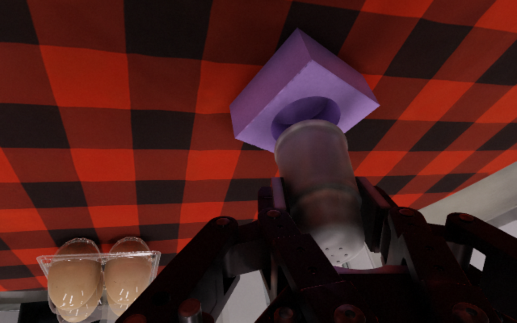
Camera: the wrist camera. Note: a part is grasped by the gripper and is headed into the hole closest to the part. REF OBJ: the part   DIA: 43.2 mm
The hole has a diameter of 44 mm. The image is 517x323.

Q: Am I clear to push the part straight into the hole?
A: No. Swing the part's back end 4° right and 16° farther from the camera, pivoting on its leading end. Move the part 2.6 mm right and 3.8 mm closer to the camera. Then guide it straight in.

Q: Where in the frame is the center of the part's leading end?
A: (310, 149)

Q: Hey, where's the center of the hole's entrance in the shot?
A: (305, 123)

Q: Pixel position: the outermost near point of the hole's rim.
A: (297, 99)

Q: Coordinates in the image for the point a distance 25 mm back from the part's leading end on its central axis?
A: (316, 177)

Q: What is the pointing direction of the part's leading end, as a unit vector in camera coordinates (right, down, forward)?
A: [-0.01, -0.64, 0.76]

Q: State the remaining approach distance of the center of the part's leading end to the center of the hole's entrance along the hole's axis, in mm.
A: 16.5 mm

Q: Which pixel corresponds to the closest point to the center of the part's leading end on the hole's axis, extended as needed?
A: (313, 144)

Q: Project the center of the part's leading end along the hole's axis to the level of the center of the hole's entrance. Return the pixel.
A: (302, 128)

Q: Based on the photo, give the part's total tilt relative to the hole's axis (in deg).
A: 16
